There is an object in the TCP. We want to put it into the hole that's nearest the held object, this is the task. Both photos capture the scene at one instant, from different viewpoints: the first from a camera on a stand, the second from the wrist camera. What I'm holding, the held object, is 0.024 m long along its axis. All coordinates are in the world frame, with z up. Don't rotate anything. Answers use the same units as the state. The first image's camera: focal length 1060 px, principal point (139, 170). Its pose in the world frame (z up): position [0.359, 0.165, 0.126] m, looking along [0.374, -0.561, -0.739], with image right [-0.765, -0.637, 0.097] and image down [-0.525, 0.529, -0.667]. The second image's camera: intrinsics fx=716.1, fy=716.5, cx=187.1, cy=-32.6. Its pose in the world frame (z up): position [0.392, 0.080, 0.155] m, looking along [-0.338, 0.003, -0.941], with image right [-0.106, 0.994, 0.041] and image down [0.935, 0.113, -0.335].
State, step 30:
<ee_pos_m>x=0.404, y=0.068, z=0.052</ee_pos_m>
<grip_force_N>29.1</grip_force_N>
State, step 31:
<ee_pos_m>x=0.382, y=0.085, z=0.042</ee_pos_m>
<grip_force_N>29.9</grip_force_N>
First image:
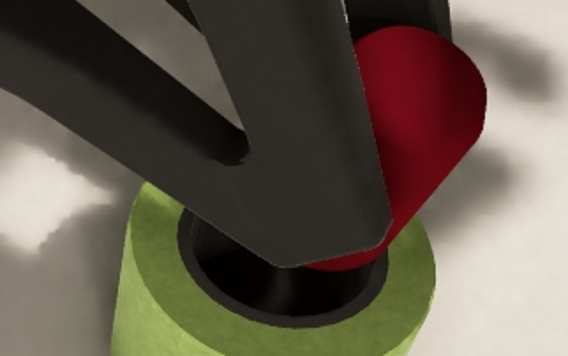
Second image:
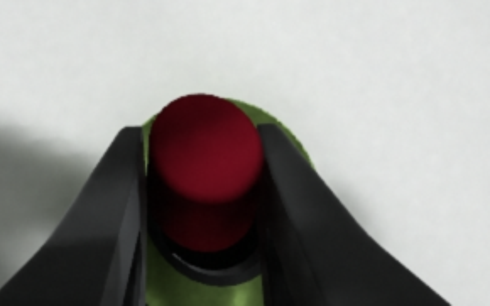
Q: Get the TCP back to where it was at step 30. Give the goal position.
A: x=0.404, y=0.068, z=0.052
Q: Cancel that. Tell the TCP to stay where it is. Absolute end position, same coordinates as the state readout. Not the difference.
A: x=0.382, y=0.085, z=0.042
